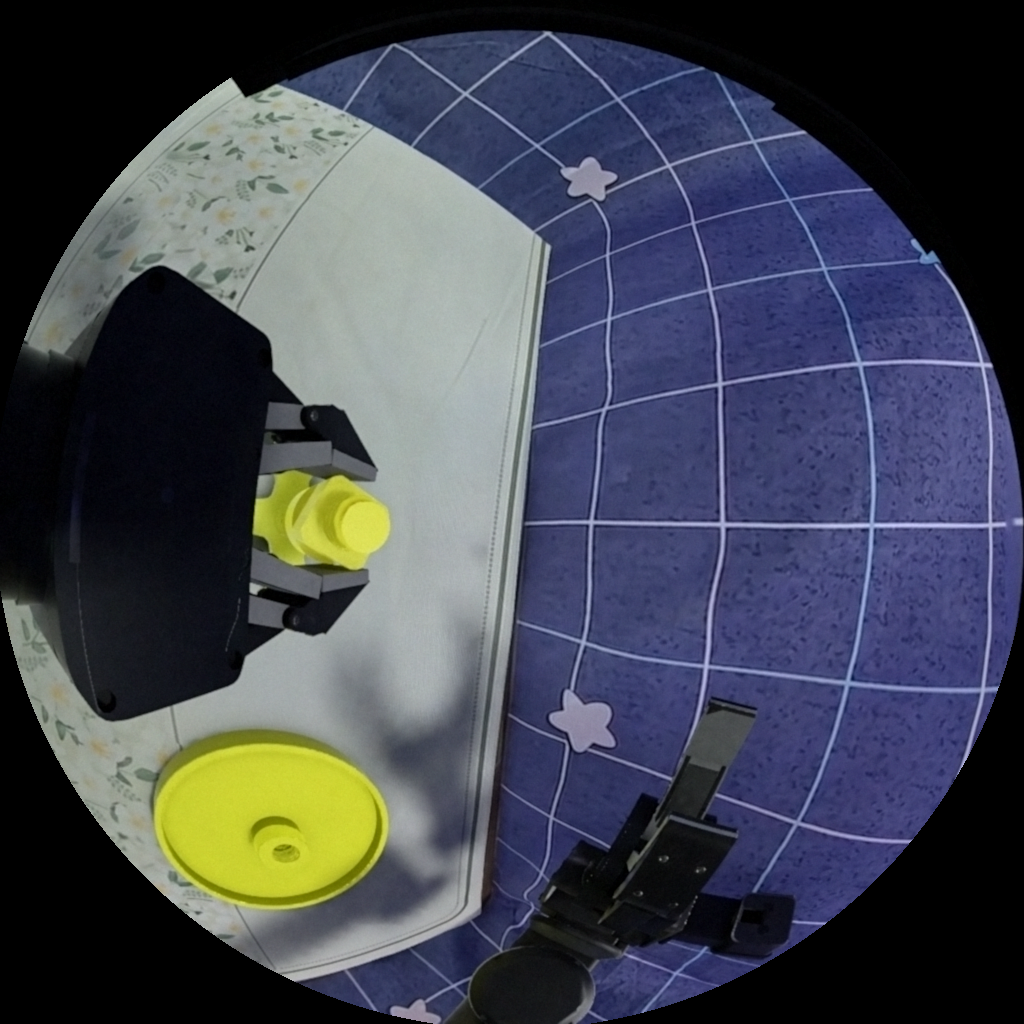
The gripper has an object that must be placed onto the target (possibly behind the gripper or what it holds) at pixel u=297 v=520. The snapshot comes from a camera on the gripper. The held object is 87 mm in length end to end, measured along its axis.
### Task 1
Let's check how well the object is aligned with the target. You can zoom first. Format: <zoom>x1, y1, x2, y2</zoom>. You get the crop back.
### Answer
<zoom>240, 440, 380, 580</zoom>
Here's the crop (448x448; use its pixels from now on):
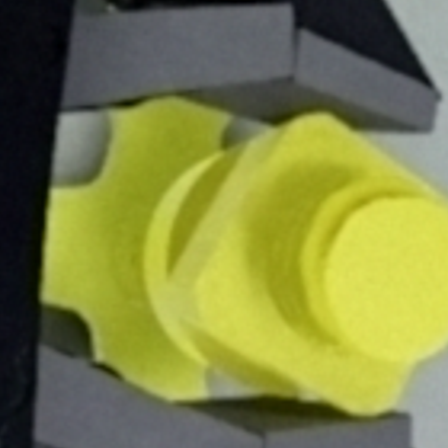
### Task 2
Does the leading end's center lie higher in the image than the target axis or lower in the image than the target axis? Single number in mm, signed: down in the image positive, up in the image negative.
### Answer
+0.7
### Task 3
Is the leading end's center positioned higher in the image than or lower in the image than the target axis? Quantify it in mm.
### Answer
Lower, 0.7 mm
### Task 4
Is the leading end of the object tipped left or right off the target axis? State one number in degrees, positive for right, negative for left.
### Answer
+4
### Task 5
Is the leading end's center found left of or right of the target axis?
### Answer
Right
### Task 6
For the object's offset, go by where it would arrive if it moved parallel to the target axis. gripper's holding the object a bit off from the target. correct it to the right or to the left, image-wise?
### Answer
to the left
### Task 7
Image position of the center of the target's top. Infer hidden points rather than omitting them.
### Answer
[183, 258]
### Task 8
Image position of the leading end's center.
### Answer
[250, 262]
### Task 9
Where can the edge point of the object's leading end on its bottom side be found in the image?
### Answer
[252, 375]
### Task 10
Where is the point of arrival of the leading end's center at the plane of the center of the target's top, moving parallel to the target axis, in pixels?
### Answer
[247, 262]
